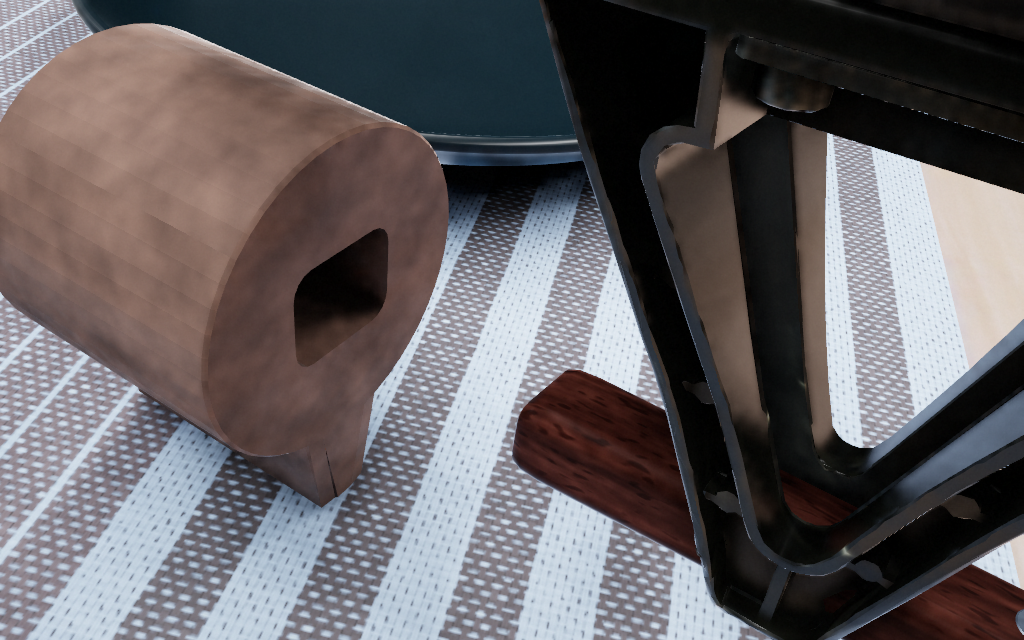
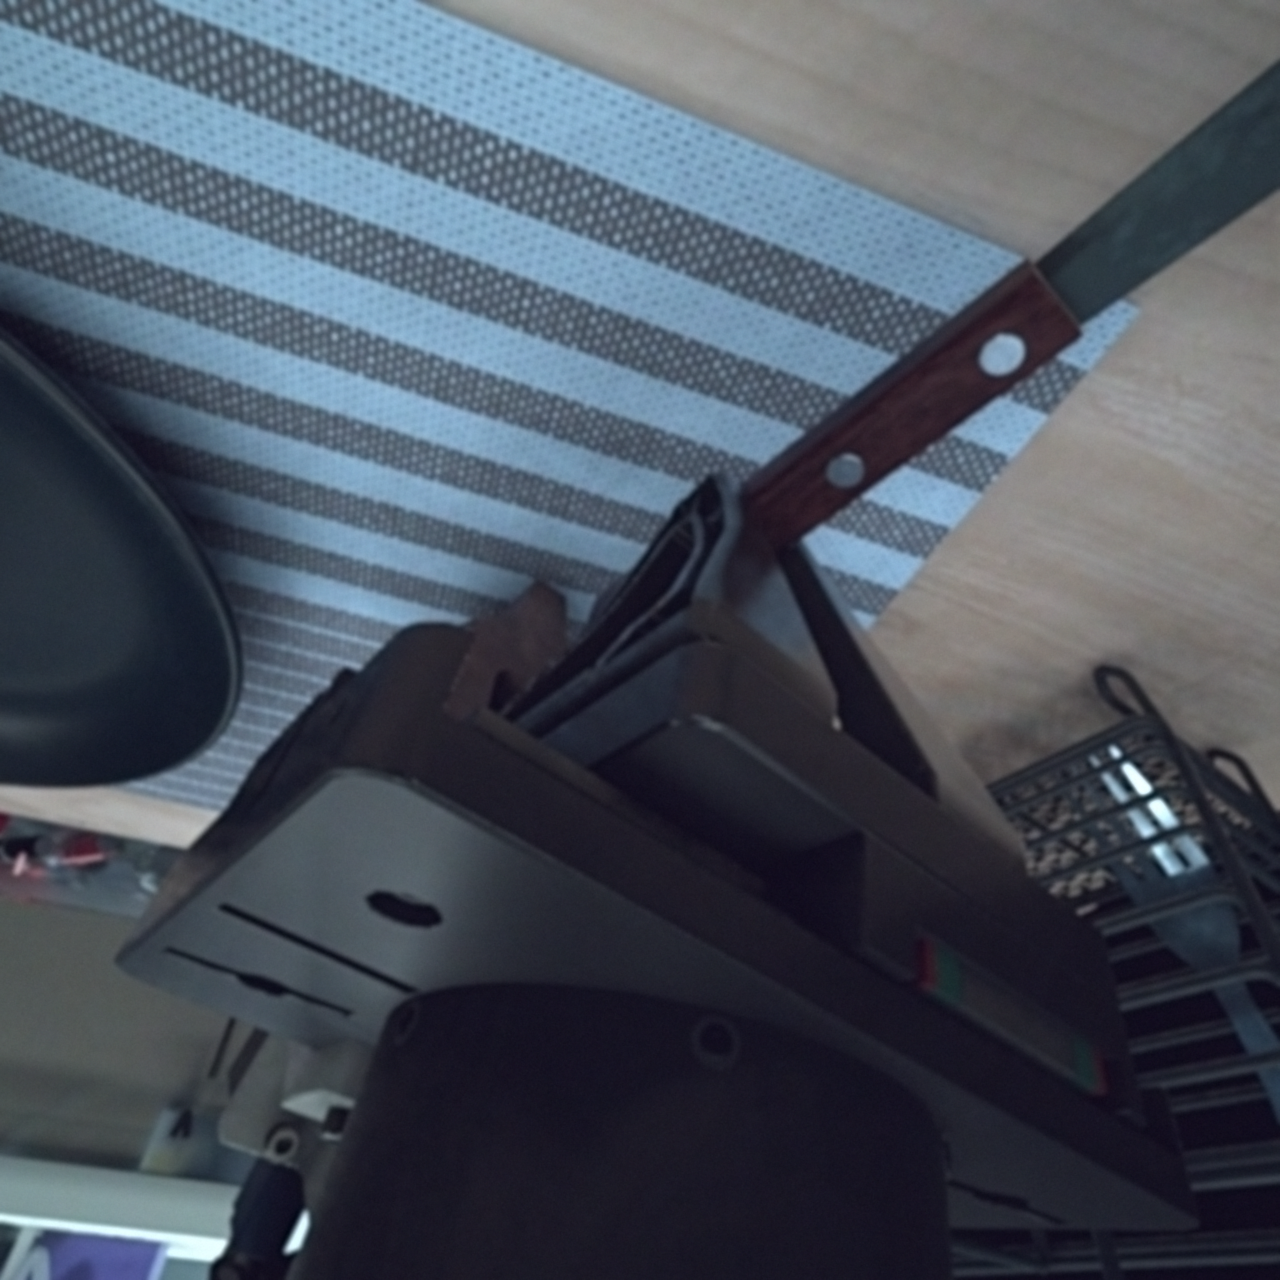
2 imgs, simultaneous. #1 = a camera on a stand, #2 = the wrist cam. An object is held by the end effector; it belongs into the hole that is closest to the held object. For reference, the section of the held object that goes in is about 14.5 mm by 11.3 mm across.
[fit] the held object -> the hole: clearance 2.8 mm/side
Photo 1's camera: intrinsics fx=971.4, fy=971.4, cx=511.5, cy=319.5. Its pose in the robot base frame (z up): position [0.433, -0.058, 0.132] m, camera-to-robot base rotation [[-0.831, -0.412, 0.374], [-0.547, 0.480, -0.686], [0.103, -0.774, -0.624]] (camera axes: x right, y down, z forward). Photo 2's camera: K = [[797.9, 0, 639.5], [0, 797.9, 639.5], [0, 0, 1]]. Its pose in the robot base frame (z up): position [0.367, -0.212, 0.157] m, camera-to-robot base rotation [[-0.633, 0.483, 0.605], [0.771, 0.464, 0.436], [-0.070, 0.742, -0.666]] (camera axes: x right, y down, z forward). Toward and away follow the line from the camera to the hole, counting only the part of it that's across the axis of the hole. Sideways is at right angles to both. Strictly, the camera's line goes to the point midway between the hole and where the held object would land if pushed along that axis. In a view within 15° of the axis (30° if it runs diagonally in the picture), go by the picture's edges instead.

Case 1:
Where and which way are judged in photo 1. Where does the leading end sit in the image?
[537, 412]
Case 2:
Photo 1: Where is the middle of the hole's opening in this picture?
[343, 297]
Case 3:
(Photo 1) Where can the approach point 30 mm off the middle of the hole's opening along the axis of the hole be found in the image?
[516, 388]
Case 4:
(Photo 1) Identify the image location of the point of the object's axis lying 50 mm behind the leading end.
[907, 603]
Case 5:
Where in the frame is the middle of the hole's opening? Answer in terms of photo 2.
[527, 710]
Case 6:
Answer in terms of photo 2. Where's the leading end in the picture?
[612, 631]
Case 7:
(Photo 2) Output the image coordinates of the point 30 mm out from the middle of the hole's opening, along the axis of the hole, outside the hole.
[604, 650]
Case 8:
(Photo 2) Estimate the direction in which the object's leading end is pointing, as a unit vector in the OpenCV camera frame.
[-0.64, 0.46, 0.62]
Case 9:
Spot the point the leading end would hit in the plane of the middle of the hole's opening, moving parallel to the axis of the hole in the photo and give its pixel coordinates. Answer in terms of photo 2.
[526, 699]
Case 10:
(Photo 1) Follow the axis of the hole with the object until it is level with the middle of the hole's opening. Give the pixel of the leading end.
[347, 310]
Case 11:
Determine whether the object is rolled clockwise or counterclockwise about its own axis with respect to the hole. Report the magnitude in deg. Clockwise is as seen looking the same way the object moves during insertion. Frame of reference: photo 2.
clockwise, 7°
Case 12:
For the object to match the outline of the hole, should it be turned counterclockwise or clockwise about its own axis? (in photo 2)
counterclockwise
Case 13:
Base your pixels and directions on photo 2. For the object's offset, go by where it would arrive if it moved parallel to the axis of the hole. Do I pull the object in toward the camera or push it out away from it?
Pull it in toward the camera, 2 mm.
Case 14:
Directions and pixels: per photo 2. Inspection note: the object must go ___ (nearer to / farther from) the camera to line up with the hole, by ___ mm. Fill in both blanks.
Nearer to, 2 mm
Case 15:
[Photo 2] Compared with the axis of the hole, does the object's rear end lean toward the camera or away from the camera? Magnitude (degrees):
toward, 1°
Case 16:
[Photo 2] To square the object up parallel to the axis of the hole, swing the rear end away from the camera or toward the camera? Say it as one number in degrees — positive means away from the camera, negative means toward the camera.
1
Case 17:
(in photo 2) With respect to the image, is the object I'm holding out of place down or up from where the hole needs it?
up
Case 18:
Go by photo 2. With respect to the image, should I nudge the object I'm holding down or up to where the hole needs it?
down
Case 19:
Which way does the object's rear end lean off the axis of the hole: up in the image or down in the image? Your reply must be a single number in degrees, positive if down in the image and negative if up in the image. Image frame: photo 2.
1
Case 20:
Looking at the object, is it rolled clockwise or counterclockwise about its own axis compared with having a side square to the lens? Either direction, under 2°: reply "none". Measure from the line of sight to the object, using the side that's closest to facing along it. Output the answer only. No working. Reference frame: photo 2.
counterclockwise
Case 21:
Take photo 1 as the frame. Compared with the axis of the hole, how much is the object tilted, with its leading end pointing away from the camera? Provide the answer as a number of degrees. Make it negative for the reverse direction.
1
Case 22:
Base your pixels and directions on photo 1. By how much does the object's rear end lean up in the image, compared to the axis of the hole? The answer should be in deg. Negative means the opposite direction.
1
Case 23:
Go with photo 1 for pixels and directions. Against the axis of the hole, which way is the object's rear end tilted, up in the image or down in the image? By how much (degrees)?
up, 1°
